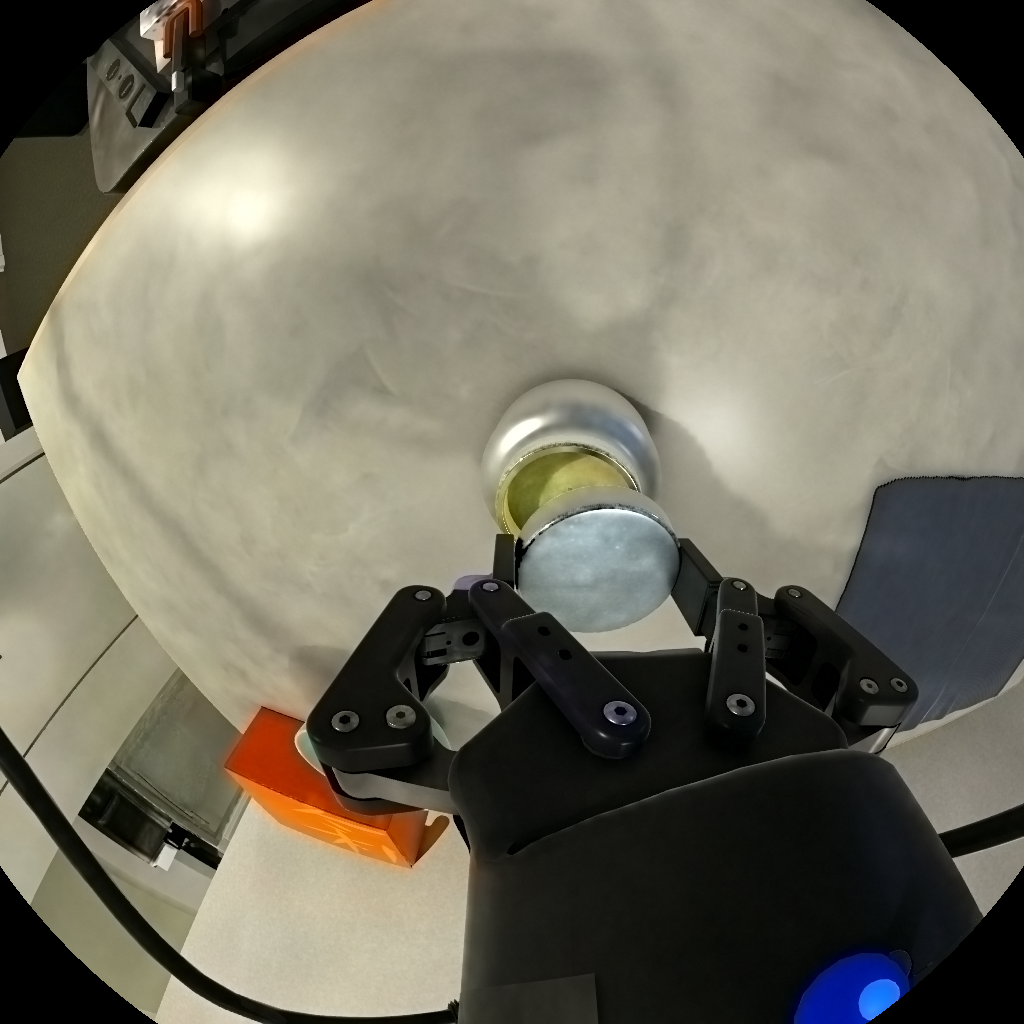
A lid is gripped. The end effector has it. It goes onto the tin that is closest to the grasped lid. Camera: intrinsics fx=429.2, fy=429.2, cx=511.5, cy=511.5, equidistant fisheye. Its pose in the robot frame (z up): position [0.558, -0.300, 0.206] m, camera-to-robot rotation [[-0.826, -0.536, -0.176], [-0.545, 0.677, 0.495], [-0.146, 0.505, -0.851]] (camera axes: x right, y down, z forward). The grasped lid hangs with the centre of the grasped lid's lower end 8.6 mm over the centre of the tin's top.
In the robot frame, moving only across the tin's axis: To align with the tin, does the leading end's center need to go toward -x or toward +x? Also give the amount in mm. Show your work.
Move to the right ≈ -10.9 mm, along [-0.79, -0.61, 0.00]
Move further from the camera ≈ -13.8 mm, along [-0.61, 0.79, 0.00]
x: -10.9 × -0.79 + -13.8 × -0.61 = 17.0 mm
Answer: 17.0 mm +x
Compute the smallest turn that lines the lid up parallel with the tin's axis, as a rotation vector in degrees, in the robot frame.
[-2, 7, 0]
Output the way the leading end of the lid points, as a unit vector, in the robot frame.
[0.13, 0.04, -0.99]
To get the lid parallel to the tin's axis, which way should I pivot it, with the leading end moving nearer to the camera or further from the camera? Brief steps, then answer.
If it were straight, the lid would be seen about 36° from end-on
It's seen about 40° from end-on
Its back end leans 40 - 36 = 4° further from the camera, so its leading end points nearer to the camera
Answer: Further
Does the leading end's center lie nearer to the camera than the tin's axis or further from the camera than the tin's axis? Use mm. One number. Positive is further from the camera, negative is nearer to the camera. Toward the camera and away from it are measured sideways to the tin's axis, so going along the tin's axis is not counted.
13.8
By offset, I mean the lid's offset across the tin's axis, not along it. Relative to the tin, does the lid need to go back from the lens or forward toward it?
Forward toward the lens, 13.8 mm.
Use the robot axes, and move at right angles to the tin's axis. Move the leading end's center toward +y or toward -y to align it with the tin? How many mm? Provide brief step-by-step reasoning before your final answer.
Move to the right ≈ -10.9 mm, along [-0.79, -0.61, 0.00]
Move further from the camera ≈ -13.8 mm, along [-0.61, 0.79, 0.00]
y: -10.9 × -0.61 + -13.8 × 0.79 = -4.3 mm
Answer: 4.3 mm -y
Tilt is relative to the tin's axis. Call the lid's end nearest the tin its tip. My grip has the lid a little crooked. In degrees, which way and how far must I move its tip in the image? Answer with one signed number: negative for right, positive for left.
-7°
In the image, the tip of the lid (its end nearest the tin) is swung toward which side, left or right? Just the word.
left
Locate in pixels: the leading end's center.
[595, 555]
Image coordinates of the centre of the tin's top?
[568, 513]
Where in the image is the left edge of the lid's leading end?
[514, 560]
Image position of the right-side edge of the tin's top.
[644, 514]
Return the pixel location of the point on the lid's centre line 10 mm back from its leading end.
[599, 572]
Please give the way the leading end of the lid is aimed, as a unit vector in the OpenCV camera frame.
[0.02, -0.54, 0.84]
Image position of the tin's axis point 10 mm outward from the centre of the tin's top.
[567, 527]
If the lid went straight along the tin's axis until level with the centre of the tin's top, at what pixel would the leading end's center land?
[595, 543]
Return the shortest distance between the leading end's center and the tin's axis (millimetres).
17.6
